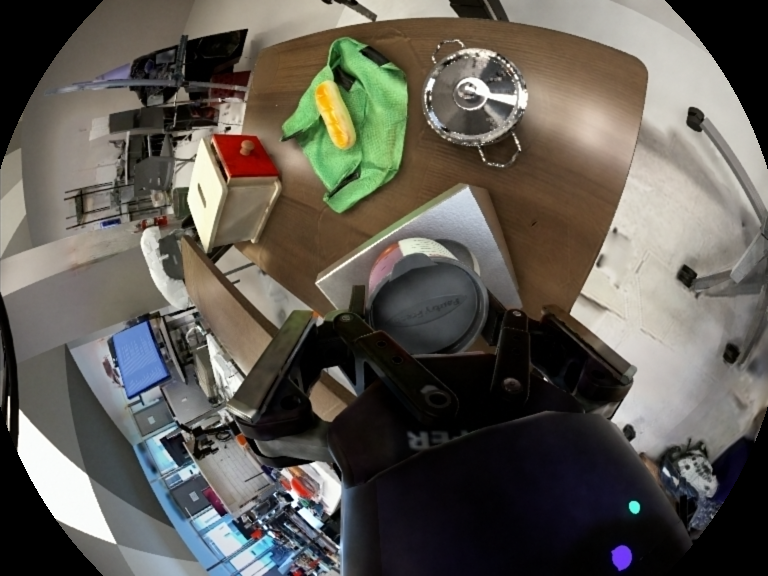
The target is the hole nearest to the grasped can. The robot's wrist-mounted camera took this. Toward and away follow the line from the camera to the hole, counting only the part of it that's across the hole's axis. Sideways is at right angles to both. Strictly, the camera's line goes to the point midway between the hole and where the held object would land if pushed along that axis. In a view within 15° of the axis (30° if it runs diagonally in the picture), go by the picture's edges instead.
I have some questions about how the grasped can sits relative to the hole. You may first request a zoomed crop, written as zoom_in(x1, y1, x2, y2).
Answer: zoom_in(260, 110, 540, 390)
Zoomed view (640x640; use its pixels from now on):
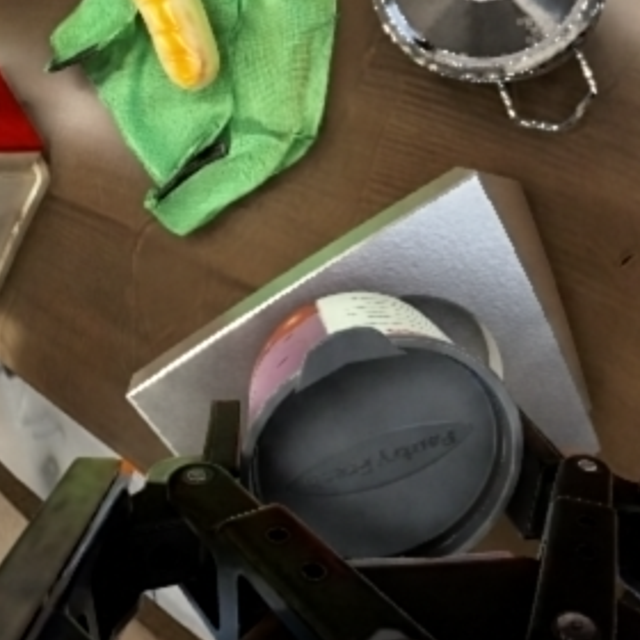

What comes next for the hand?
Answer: Shift the grasped can 13.8 mm to the right and 12.1 mm further from the camera. Then guide it straight in.
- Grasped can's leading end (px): [352, 390]
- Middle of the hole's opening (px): [406, 396]
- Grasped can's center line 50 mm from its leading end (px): [385, 475]
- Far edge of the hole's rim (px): [444, 472]
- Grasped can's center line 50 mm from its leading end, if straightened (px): [390, 477]
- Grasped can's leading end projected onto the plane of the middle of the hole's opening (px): [350, 386]
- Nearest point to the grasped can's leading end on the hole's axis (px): [409, 400]
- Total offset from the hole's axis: 18.3 mm
